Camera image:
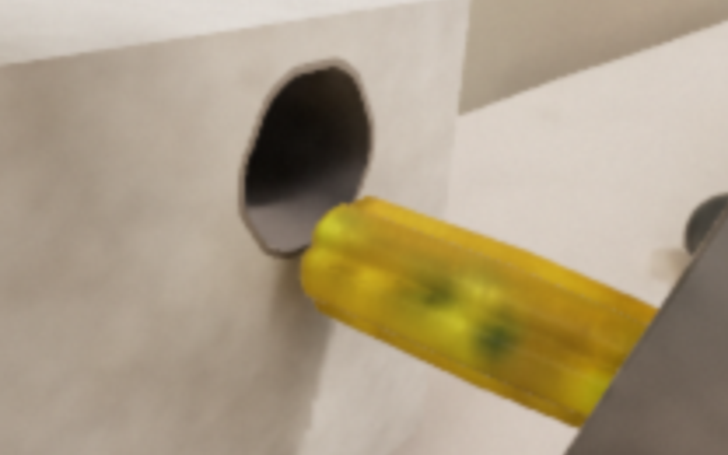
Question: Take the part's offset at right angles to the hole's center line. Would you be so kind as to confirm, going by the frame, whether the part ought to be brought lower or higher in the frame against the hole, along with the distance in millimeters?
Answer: Higher, 7.1 mm
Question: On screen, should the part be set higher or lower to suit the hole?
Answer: higher
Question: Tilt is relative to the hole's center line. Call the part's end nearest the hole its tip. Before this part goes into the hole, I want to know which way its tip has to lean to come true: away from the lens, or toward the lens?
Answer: Toward the lens
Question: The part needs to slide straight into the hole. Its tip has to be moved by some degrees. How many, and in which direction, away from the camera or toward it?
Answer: 8 degrees, toward the camera.
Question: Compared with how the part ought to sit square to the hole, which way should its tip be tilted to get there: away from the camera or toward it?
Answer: Toward it
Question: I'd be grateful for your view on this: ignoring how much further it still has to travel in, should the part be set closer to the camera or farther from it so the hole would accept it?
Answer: closer
